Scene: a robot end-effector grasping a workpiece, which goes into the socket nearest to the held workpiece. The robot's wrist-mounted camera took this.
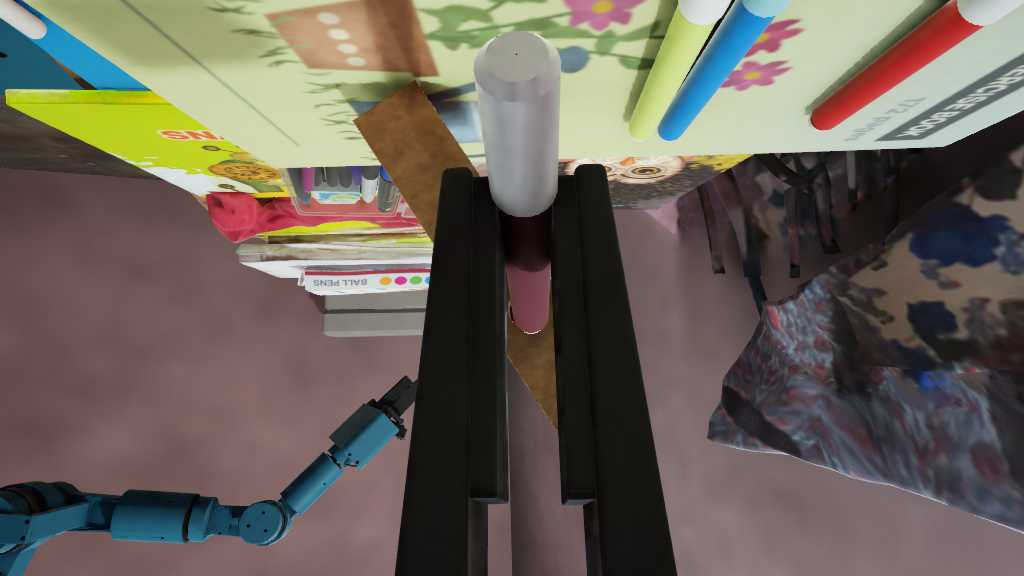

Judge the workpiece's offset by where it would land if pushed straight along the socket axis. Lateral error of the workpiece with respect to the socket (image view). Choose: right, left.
Right
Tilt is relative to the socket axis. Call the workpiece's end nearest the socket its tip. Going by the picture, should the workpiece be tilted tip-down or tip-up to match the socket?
tip-up
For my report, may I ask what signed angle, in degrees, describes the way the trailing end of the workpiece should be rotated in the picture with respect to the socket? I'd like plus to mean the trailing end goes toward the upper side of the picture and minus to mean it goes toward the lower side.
-14.9°
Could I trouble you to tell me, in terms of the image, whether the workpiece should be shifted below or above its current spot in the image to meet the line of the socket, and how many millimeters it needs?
Above, 3.3 mm
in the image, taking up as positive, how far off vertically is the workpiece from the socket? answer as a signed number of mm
-3.3 mm
